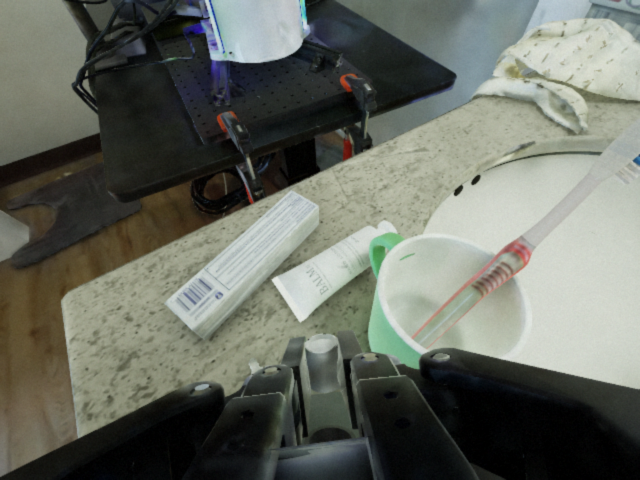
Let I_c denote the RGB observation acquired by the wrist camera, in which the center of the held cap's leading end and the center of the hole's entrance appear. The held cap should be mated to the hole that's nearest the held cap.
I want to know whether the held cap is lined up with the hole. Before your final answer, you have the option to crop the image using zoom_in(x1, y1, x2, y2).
zoom_in(230, 250, 460, 480)
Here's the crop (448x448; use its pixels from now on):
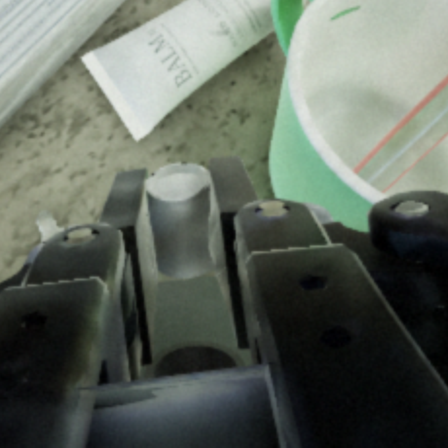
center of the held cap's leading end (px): (189, 252)
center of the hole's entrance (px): (195, 370)
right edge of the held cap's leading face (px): (228, 246)
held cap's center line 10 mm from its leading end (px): (183, 211)
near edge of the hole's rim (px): (197, 400)
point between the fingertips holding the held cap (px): (184, 209)
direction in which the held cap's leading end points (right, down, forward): [0.14, 0.97, 0.22]
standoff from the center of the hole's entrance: 33 mm
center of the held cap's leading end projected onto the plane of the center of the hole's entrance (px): (199, 408)
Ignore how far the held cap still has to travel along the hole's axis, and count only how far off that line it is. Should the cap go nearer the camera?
No
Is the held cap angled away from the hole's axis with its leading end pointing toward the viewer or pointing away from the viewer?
away
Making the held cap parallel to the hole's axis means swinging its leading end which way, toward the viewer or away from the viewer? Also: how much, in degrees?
toward, 15 deg
